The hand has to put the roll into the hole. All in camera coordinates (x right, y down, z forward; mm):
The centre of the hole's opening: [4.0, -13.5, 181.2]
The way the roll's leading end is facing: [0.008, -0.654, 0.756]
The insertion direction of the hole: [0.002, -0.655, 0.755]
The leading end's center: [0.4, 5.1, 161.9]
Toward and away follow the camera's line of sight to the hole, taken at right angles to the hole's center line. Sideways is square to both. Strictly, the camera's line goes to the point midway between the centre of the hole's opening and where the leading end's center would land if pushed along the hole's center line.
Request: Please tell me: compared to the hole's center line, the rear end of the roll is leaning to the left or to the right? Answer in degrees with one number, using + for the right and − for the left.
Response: 0
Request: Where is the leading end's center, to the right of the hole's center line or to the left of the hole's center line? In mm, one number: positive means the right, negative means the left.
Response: -3.6
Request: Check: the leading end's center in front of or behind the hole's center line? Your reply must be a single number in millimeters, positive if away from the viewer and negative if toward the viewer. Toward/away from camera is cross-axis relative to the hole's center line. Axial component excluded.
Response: +1.4
